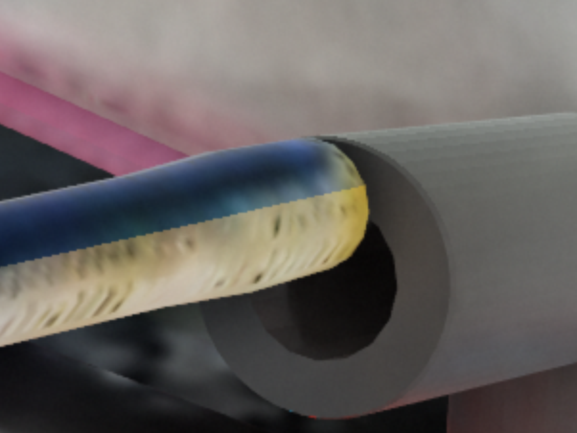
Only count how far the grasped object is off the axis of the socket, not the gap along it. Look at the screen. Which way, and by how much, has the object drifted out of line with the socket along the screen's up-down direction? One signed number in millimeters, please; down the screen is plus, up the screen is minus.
-5 mm

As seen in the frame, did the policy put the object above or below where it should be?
Above

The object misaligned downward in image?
No

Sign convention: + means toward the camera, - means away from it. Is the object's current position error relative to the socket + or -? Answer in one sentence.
The error is +.

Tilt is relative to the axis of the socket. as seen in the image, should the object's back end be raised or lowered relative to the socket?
it should be raised.

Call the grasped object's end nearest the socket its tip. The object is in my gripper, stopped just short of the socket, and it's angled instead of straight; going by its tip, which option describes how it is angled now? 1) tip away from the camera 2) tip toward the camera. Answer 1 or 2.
2
